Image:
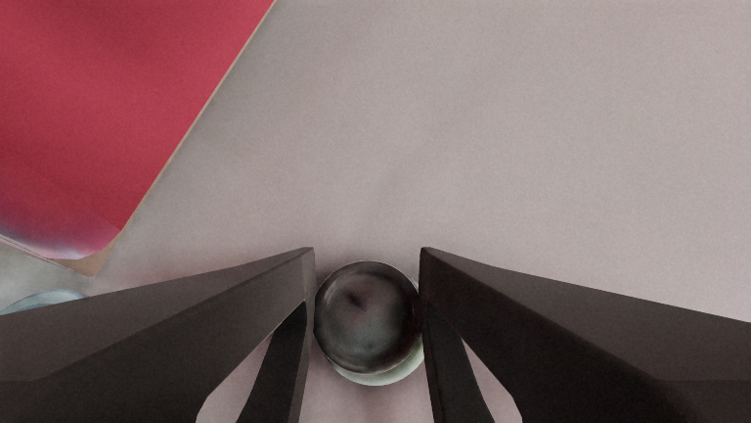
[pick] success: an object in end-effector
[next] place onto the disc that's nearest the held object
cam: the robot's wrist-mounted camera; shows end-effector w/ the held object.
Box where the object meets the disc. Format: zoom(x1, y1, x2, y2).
zoom(250, 153, 520, 423)
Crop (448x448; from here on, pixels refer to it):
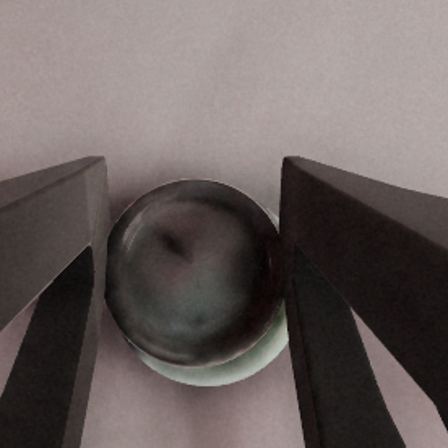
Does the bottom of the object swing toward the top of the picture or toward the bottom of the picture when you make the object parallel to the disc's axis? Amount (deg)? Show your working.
Bottom at (194, 270)
10 mm back along its center line: (193, 252)
If it were straight, that would be at (194, 255)
The difference has a component of 2.9 px toward the top of the picture
At about 7.52 px/mm, that's 2.9 / 7.52 = 0.4 mm
Its tail end leans asin(0.4 / 10) = 2° that way, so its bottom points toward the bottom of the picture
=> 2° up
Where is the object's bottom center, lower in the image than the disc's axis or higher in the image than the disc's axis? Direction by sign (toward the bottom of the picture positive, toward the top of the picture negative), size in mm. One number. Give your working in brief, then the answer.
Bottom at (194, 270), disc at (207, 278)
Gap along the axis ≈ 3.7 mm
Pushed straight on, it lands at (194, 274)
Its miss has a component of 3.3 px toward the top of the picture
Scale that way ≈ 6.71 px/mm
Offset = 3.3 / 6.71 = 0.5 mm
=> -0.5
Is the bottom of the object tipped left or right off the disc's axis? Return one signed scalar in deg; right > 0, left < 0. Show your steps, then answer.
Bottom at (194, 270)
10 mm back along its center line: (193, 252)
If it were straight, that would be at (194, 255)
The difference has a component of 0.7 px left
At about 7.49 px/mm, that's 0.7 / 7.49 = 0.1 mm
Its tail end leans asin(0.1 / 10) = 1° that way, so its bottom points right
=> 1
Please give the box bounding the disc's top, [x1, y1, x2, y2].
[110, 185, 304, 383]
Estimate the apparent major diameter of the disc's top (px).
199
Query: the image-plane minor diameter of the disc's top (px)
192
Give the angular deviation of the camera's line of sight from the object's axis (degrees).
13
